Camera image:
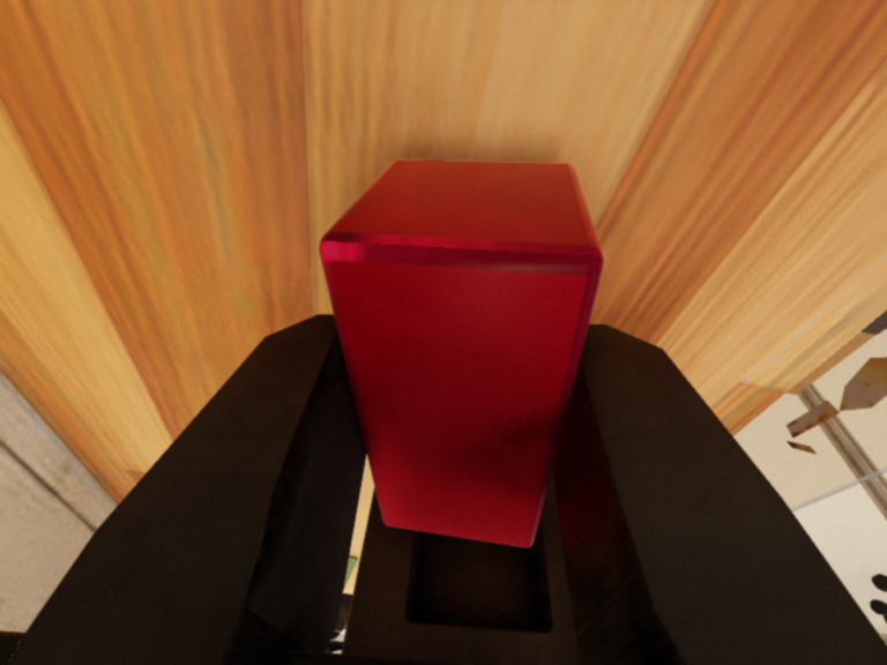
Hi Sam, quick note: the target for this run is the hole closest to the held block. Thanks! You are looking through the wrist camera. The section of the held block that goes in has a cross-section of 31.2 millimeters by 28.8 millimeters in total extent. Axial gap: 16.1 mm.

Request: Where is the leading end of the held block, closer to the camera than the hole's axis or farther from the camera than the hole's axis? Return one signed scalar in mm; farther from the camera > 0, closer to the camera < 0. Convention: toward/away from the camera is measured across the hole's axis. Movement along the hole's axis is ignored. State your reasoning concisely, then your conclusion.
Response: Leading end at x=465, y=468, hole at x=478, y=541
Gap along the axis ≈ 16.1 mm
Pushed straight in, it lands at x=464, y=500
Its miss has a component of 39.7 px farther from the camera
Scale that way ≈ 4.31 px/mm
Offset = 39.7 / 4.31 = 9.2 mm
Answer: 9.2
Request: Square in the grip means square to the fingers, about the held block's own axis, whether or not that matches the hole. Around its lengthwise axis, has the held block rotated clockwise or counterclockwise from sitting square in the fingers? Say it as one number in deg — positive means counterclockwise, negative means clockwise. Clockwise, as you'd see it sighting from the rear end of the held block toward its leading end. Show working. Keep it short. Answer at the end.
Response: Across its leading end, its midline runs from x=401, y=459 to x=532, y=477
Square in the fingers, that would run from x=400, y=465 to x=532, y=470
So it's rolled about 6° clockwise
Answer: -6
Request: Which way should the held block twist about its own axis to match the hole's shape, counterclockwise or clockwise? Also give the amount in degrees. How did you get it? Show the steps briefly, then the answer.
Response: Across its leading end, its midline runs from x=401, y=459 to x=532, y=477
Matched to the hole, that would run from x=400, y=465 to x=532, y=471
So it's rolled about 5° clockwise
Answer: Counterclockwise, 5°
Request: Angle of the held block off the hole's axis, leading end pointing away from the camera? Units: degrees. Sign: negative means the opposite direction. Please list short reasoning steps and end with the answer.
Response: If it were straight, the held block would be seen about 28° from end-on
It's seen about 33° from end-on
Its rear end leans 33 - 28 = 5° farther from the camera, so its leading end points closer to the camera
Answer: -5
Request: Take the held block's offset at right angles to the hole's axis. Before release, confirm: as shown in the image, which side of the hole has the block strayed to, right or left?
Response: Left
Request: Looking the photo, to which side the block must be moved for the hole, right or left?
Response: Right
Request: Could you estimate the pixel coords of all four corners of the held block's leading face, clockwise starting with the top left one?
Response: x=416, y=407, x=532, y=420, x=533, y=552, x=381, y=528
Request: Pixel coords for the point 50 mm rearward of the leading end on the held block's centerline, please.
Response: x=468, y=266
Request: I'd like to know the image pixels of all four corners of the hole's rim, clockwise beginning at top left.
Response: x=421, y=472, x=537, y=478, x=553, y=633, x=403, y=622
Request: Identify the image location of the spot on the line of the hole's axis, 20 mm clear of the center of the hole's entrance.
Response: x=481, y=503
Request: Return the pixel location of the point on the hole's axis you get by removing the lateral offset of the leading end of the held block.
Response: x=480, y=512
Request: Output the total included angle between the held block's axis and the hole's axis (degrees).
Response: 5°
